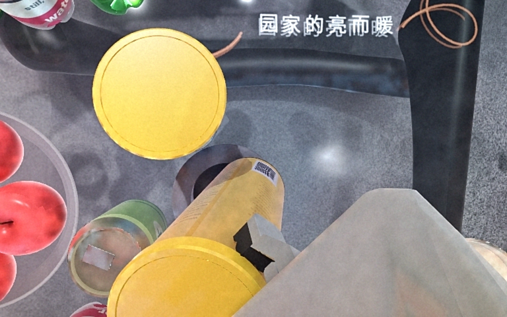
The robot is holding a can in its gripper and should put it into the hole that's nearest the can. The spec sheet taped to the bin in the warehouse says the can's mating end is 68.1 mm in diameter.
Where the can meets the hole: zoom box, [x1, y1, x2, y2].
[110, 27, 400, 317]
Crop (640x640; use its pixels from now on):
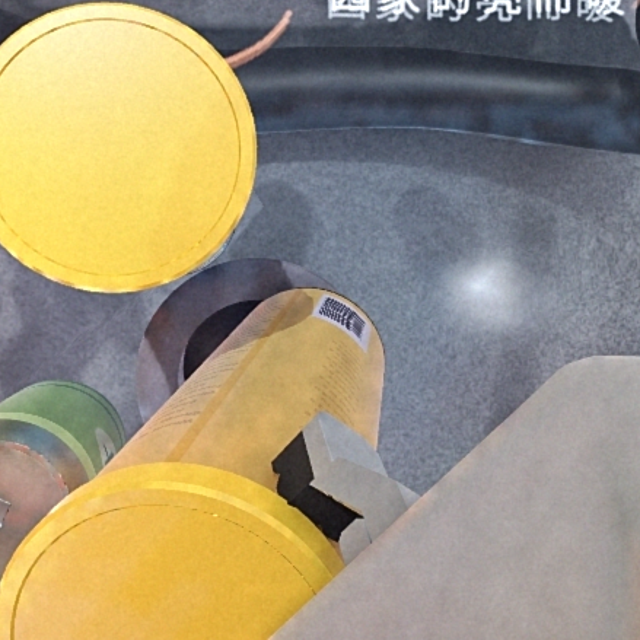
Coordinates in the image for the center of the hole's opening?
(257, 377)
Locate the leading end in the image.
(309, 361)
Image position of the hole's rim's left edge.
(178, 379)
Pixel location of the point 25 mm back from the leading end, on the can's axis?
(301, 378)
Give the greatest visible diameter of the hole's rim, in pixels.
157 px
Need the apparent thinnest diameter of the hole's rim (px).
153 px
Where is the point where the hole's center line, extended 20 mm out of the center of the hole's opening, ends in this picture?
(259, 384)
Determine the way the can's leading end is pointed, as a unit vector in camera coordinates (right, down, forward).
[0.12, -0.19, 0.98]
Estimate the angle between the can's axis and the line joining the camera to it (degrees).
18°
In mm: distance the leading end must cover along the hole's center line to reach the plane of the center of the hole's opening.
Hard to tell when looking along the axis: about 0 to 22 mm. A side view would help.
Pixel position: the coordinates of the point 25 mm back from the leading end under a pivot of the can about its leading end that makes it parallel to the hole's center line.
(315, 368)
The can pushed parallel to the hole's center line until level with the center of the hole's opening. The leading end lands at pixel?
(306, 357)
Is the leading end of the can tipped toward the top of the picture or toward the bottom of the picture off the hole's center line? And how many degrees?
up, 9°
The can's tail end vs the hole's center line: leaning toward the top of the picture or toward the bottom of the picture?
down
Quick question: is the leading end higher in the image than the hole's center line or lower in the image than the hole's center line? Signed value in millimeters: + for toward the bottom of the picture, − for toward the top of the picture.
-8.9
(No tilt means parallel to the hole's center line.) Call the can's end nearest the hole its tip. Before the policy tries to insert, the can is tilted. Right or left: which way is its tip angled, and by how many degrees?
Right, 14 degrees
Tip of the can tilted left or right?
Right
